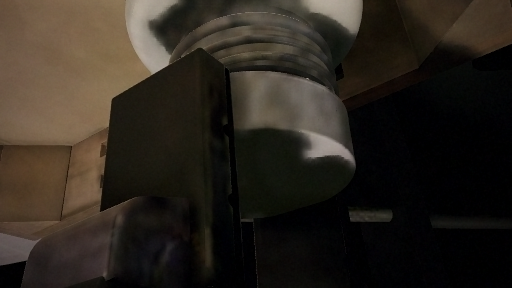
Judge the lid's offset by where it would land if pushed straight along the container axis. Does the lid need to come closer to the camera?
No.
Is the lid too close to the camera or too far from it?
Too close
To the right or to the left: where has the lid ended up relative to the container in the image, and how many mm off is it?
To the left, 1.6 mm
